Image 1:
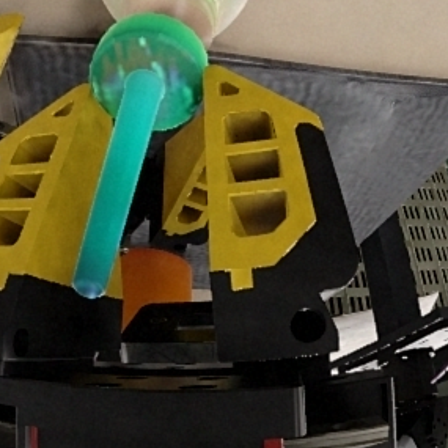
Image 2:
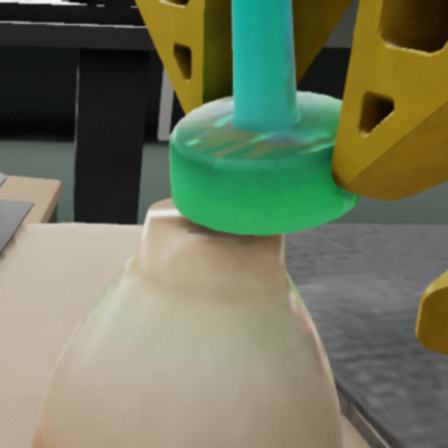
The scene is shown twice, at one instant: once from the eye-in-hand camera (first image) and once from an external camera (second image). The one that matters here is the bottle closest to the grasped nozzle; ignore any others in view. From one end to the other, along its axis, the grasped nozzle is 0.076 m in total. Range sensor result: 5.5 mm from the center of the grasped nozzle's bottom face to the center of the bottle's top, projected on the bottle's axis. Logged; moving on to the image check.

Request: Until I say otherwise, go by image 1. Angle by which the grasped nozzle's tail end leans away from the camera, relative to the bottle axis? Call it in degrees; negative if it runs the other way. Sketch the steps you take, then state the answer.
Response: Leading end at (152, 63)
50 mm back along its center line: (113, 186)
If it were straight, that would be at (138, 219)
The difference has a component of 25.4 px toward the camera
At about 2.52 px/mm, that's 25.4 / 2.52 = 10.1 mm
Its tail end leans asin(10.1 / 50) = 12° that way, so its leading end points away from the camera
So: -12

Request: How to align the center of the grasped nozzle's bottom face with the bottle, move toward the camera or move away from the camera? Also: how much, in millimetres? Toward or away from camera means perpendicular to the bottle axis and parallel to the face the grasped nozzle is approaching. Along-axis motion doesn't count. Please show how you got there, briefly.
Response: Image 1: leading end at (152, 63), bottle at (170, 34)
Image 2: leading end at (264, 192), bottle at (215, 216)
Let g be the gap along the axis, d the offset away from image 1's camera, and s the offset to the right in image 1
s ≈ -4.6 mm
In image 1 it looks 8.5 mm out along the axis: 0.61 g + 0.79 d + 0.02 s = 8.5
In image 2 it looks 4.8 mm out along the axis: 0.95 g + 0.13 d + 0.28 s = 4.8
Solving: g = 5.5 mm, d = 6.6 mm
So: toward, 6.6 mm

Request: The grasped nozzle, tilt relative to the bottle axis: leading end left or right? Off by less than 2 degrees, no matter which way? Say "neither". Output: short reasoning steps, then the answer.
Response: Leading end at (152, 63)
50 mm back along its center line: (113, 186)
If it were straight, that would be at (138, 219)
The difference has a component of 25.6 px left
At about 4.89 px/mm, that's 25.6 / 4.89 = 5.2 mm
Its tail end leans asin(5.2 / 50) = 6° that way, so its leading end points right
So: right
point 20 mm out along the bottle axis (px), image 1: (168, 83)
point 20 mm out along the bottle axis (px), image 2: (229, 100)
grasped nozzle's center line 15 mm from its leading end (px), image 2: (265, 106)
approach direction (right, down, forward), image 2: [-0.04, 0.87, 0.48]
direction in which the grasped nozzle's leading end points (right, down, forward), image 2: [0.14, 0.79, 0.60]
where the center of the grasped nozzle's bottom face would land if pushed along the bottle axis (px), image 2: (260, 223)
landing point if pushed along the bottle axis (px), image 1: (153, 51)

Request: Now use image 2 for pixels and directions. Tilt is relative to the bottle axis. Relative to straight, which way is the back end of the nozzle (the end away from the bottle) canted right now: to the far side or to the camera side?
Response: Camera side
